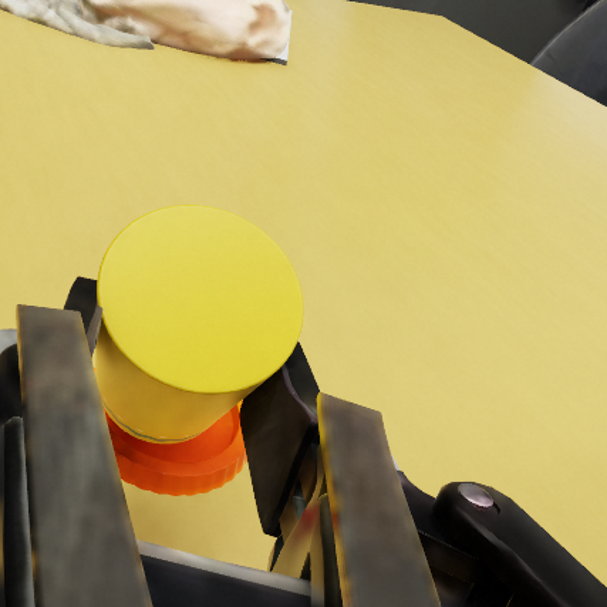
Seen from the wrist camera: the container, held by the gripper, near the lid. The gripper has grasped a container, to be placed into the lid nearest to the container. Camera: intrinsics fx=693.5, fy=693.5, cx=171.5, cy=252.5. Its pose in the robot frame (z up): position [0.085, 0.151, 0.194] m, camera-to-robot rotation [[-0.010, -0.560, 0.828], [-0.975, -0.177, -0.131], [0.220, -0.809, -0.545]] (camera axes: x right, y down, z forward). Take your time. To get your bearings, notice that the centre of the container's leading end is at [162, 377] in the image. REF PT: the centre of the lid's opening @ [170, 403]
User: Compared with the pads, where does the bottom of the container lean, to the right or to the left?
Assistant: Right

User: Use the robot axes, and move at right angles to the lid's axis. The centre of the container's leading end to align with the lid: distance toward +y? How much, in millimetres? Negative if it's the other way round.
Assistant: -5

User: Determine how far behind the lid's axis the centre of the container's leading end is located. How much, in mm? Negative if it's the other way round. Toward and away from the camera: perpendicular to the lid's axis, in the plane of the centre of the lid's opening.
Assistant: -6

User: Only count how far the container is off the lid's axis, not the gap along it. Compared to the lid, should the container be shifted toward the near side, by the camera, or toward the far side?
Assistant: Toward the far side, 6 mm.

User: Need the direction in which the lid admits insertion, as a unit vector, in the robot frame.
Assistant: [0.00, 0.00, -1.00]

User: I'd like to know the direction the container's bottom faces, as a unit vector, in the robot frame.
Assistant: [0.42, -0.03, -0.91]

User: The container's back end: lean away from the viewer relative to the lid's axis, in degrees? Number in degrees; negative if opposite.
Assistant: -25

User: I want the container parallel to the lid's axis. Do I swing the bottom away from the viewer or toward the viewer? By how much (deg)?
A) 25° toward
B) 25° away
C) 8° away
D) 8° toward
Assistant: A

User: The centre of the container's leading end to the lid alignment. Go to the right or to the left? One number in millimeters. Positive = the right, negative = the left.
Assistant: +4

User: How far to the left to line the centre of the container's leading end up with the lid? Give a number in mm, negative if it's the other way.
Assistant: -4
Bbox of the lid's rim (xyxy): [102, 354, 239, 460]
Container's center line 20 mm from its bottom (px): [176, 347]
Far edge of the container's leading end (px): [182, 321]
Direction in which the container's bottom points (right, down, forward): [-0.18, 0.50, 0.85]
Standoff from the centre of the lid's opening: 14 mm
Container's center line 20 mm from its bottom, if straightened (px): [179, 318]
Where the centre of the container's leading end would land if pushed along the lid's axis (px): [151, 414]
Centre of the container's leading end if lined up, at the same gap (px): [182, 367]
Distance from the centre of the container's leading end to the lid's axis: 7 mm
